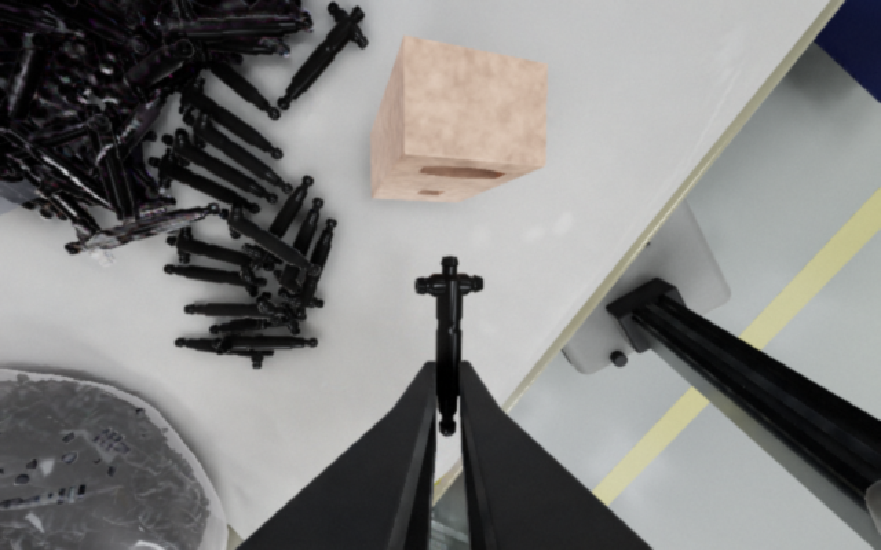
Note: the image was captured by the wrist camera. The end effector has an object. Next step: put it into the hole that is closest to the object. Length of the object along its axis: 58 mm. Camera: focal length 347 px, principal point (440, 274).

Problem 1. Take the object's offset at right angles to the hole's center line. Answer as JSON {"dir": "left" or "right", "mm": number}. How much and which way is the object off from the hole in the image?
{"dir": "left", "mm": 3.7}
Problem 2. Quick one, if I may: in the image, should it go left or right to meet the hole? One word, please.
right
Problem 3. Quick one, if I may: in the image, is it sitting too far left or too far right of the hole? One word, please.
left
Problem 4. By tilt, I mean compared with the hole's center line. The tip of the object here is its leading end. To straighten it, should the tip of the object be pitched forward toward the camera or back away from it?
The tip should be pitched back away from the camera.
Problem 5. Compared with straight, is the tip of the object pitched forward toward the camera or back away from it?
The tip is pitched forward toward the camera.
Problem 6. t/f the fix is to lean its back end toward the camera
true
